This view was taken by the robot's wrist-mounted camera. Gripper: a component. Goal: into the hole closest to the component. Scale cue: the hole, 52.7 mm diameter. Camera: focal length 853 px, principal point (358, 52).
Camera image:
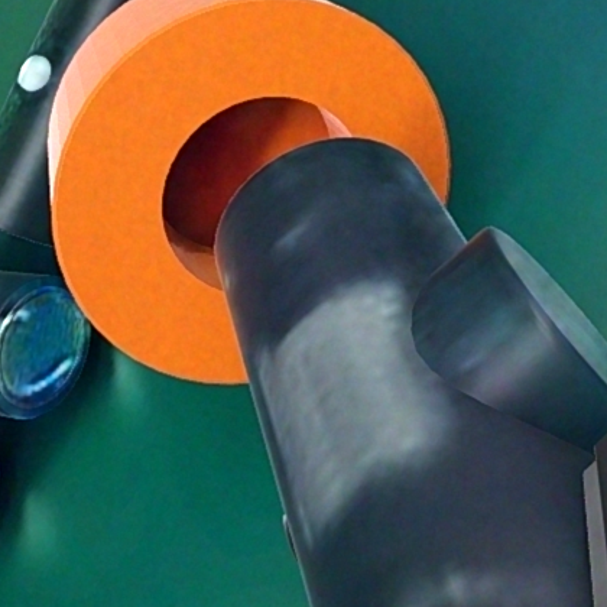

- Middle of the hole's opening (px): (267, 197)
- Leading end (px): (323, 225)
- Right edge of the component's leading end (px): (425, 211)
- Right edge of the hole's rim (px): (365, 184)
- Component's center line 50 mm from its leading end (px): (412, 421)
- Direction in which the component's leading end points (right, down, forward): [-0.32, -0.48, 0.82]
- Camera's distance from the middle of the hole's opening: 21.9 cm
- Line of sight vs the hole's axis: 26°
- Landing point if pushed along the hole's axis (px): (278, 170)
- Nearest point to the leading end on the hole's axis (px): (310, 258)
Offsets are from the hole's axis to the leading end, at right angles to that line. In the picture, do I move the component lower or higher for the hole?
Move it lower in the picture.
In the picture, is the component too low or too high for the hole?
It's too high in the picture.
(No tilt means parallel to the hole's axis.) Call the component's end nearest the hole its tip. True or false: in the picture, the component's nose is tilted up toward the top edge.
True
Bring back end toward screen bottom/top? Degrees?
Toward screen top, 17°
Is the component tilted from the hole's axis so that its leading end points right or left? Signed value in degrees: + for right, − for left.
+1
